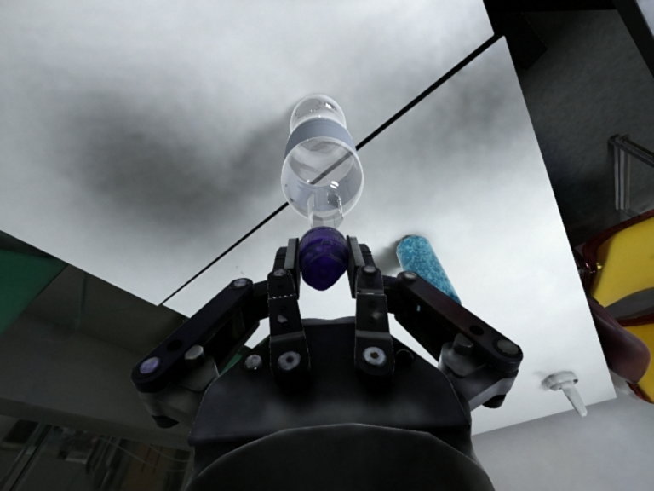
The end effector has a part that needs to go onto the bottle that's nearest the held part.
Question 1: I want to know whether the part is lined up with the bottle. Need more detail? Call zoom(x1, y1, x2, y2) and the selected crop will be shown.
zoom(260, 170, 410, 320)
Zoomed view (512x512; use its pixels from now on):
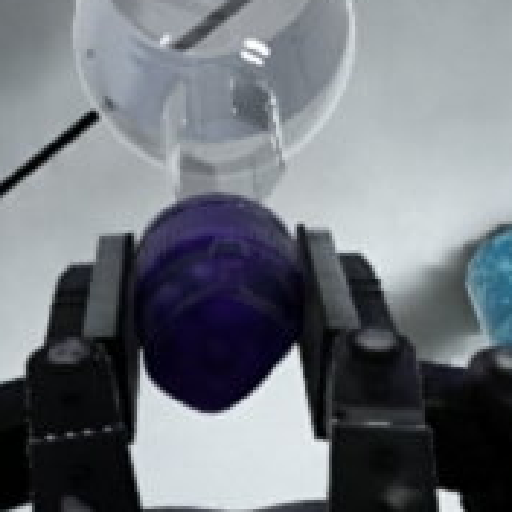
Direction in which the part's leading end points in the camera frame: [-0.04, -0.48, 0.88]
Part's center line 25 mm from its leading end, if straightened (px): [221, 365]
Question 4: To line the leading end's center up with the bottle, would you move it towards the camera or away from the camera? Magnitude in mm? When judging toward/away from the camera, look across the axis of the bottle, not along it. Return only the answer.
Towards, 3.1 mm
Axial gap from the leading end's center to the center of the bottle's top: 29.9 mm
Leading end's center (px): [216, 269]
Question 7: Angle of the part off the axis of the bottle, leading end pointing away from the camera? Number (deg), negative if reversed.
11
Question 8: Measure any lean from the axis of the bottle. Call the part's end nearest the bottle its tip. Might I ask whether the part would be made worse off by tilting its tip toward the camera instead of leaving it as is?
No
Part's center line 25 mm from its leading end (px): [220, 342]
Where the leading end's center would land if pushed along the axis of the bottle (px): [210, 178]
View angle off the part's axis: 29 degrees
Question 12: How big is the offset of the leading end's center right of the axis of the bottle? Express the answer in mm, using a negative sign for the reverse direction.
-2.8
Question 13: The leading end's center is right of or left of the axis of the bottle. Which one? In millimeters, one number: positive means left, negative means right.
2.8
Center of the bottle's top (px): [223, 166]
